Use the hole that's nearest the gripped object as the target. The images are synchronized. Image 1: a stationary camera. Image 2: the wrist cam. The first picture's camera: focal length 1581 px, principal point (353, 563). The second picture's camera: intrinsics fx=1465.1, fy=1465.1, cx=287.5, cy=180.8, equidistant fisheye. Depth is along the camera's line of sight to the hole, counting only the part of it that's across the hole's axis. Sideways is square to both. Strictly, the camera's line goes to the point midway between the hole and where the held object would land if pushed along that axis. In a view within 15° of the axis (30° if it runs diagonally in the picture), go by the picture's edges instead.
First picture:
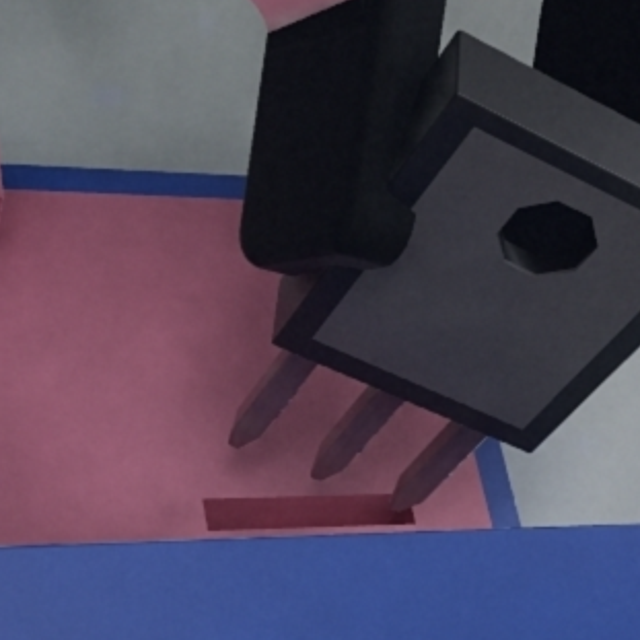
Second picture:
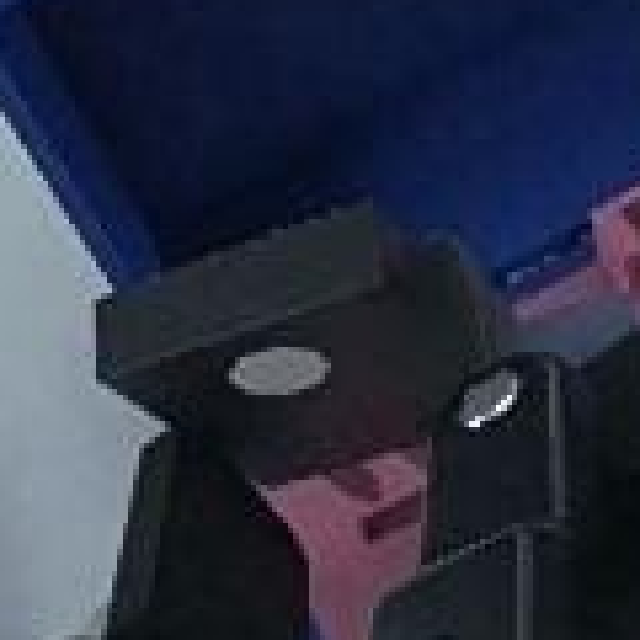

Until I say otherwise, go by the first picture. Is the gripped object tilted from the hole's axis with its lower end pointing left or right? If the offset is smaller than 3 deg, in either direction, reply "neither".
left
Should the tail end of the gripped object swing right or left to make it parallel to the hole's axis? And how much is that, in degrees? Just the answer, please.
7 deg left
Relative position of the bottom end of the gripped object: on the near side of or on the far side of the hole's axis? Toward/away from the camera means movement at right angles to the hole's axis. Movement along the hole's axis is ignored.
far side
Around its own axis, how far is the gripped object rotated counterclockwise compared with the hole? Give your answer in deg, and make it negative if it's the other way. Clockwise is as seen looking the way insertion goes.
-18
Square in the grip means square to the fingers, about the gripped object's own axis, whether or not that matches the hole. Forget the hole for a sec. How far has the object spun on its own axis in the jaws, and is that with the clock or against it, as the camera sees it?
16 degrees with the clock
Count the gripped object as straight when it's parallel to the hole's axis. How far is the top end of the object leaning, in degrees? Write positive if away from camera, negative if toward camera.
+11°
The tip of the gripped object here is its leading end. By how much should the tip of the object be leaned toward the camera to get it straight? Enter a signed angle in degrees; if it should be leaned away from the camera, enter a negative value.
-11°
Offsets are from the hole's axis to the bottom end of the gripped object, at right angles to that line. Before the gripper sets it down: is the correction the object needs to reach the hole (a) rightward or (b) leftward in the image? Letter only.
a
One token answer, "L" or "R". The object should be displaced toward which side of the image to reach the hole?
R
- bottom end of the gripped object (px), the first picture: (315, 476)
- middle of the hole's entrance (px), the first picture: (311, 511)
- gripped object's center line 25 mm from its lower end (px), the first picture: (432, 340)
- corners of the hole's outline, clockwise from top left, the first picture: (202, 498), (409, 492), (416, 525), (207, 531)
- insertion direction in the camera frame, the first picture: [-0.30, 0.43, 0.85]
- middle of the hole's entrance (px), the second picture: (451, 488)
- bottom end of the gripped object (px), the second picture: (452, 474)
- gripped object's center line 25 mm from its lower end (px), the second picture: (364, 402)
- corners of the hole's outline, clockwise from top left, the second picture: (355, 520), (532, 429), (547, 454), (367, 546)
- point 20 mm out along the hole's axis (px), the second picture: (411, 406)
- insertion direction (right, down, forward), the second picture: [0.31, 0.63, 0.71]
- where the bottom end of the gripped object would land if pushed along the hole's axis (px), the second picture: (462, 494)
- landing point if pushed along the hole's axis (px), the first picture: (301, 499)
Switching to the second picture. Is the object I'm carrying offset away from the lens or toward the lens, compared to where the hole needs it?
It's offset toward the lens.
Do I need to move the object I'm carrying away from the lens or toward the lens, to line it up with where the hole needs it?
I need to move it away from the lens.
